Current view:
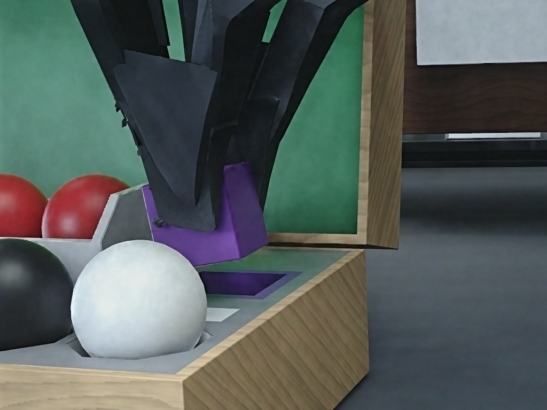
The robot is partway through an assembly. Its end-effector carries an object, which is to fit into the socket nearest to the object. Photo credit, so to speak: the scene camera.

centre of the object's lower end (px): (215, 258)
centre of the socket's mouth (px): (227, 282)
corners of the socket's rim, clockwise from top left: (162, 292), (203, 271), (288, 274), (253, 296)
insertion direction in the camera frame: [0.05, 0.99, 0.16]
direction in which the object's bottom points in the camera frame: [0.20, 0.98, 0.08]
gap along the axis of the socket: 9 mm
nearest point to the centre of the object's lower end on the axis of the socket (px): (225, 248)
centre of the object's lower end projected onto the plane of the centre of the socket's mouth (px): (217, 294)
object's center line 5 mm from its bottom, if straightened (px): (214, 238)
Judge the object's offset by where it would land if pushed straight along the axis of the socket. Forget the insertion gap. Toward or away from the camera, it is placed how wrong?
Too much toward the camera
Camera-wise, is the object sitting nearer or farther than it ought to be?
nearer
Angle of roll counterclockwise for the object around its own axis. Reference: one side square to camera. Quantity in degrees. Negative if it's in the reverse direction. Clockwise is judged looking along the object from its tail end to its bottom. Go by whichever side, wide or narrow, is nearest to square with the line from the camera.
-22
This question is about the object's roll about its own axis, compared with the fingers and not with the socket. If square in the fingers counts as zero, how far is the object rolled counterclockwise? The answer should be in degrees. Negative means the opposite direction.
+7
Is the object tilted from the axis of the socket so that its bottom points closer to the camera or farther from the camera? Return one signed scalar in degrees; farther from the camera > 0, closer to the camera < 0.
-5
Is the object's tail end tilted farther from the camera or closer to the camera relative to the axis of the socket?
farther
